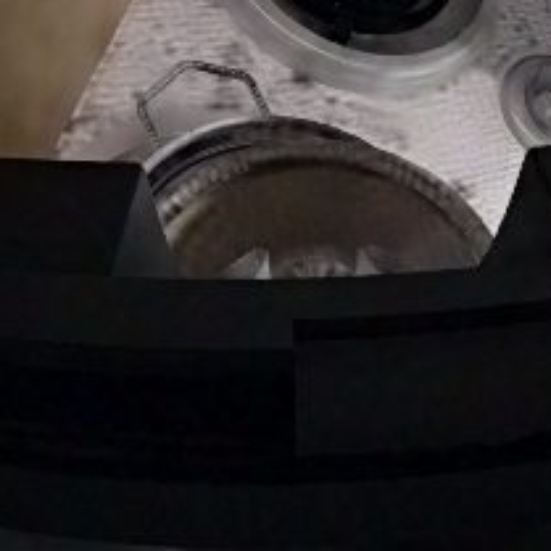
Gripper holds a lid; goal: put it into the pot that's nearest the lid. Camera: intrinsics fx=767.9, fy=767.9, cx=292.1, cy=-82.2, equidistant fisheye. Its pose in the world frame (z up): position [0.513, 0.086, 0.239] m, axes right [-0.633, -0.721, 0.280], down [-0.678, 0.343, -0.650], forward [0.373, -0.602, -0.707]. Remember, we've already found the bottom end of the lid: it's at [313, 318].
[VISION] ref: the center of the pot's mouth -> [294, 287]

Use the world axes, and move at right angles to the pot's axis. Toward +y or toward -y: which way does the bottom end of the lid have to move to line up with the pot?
-y
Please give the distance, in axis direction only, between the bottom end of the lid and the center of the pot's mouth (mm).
21.0 mm
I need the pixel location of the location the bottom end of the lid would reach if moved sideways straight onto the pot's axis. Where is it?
[319, 265]
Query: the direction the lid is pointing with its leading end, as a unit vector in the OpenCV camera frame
[0.00, 0.70, 0.71]
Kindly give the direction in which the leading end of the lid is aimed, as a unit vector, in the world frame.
[-0.21, -0.19, -0.96]
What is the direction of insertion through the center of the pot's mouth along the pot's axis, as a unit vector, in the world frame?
[0.00, 0.00, -1.00]
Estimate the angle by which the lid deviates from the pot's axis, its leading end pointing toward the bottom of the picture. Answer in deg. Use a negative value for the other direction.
2
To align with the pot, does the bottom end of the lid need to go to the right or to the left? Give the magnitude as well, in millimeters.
Right, 1.7 mm
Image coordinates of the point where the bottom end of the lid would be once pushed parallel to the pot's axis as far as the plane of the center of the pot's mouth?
[287, 336]
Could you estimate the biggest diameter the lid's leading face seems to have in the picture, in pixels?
415 px
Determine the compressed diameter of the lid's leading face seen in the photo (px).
381 px
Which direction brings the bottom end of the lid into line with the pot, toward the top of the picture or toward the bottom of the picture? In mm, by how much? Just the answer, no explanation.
Up, 13.3 mm
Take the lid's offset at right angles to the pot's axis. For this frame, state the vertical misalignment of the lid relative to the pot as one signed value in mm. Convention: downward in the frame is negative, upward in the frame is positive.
-13.3 mm
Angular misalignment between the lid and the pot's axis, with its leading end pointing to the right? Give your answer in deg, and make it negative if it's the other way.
16
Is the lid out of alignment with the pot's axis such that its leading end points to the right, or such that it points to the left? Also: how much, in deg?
Right, 16°
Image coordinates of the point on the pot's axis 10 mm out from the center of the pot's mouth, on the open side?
[305, 277]
